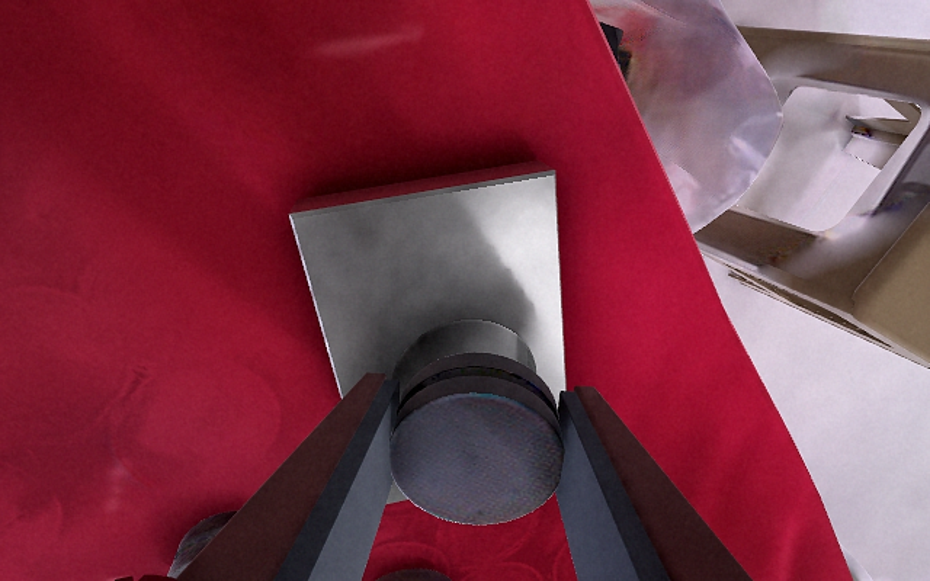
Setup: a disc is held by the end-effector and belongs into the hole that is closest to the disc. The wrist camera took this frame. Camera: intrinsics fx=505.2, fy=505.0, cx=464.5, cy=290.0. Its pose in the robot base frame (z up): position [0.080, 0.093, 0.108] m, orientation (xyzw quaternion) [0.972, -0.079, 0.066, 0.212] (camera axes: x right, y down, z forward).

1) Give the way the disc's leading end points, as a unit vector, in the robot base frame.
[0.21, 0.01, -0.98]

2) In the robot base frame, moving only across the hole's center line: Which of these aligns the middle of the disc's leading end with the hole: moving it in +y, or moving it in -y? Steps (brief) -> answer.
Move right ≈ -0.6 mm, along [0.99, 0.11, 0.00]
Move away from the camera ≈ 0.7 mm, along [0.11, -0.99, 0.00]
y: -0.6 × 0.11 + 0.7 × -0.99 = -0.8 mm
Answer: -y

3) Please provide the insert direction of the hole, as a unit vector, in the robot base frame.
[0.00, 0.00, -1.00]
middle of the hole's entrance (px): (465, 385)
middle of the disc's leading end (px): (477, 417)
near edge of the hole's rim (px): (447, 322)
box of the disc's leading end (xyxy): [398, 351, 557, 475]
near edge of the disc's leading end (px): (458, 352)
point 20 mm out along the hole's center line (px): (481, 443)
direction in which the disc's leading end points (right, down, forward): [0.05, -0.44, 0.89]
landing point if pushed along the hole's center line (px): (467, 382)
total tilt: 12°
